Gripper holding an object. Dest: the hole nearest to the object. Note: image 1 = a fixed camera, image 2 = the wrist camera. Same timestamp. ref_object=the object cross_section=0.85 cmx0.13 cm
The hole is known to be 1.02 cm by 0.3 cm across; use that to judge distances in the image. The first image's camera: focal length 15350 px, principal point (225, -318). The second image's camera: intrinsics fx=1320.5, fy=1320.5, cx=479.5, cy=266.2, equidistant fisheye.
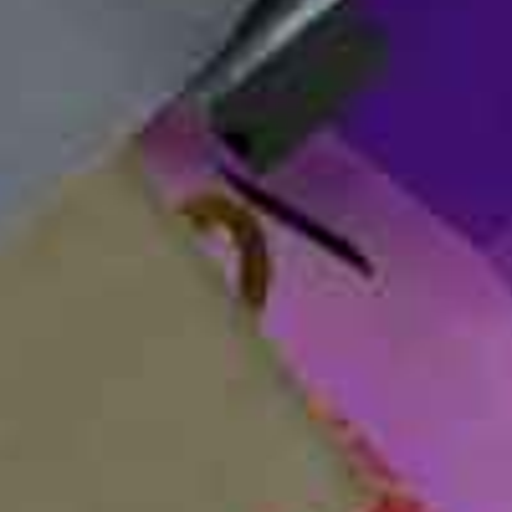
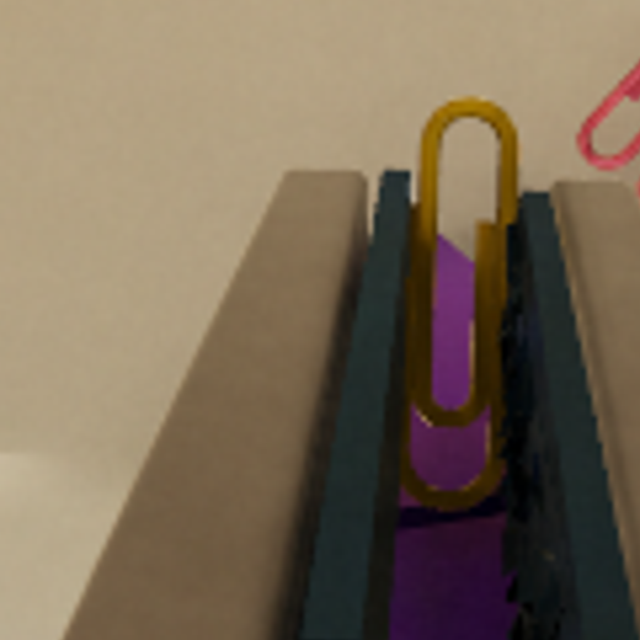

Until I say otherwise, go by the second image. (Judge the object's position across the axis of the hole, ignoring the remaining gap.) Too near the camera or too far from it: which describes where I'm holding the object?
Too near the camera.
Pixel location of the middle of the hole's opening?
(439, 512)
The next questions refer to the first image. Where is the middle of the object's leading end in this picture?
(250, 210)
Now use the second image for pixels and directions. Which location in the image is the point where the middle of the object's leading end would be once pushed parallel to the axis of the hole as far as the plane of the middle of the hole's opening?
(449, 525)
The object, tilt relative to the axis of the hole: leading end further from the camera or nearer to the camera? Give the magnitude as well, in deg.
Nearer, 19°
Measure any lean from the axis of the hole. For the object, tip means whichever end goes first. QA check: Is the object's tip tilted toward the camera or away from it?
The tip is tilted 19° toward the camera.
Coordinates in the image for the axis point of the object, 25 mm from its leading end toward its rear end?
(459, 159)
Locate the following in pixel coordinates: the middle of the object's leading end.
(446, 511)
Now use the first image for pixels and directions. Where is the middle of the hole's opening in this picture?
(295, 220)
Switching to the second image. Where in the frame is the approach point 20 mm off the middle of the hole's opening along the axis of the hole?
(386, 262)
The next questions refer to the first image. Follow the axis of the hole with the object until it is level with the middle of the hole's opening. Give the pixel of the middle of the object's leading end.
(268, 190)
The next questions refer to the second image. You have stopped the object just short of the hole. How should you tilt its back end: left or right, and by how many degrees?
Left, 14°
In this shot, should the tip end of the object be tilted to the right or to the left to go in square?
It should be tilted to the right.
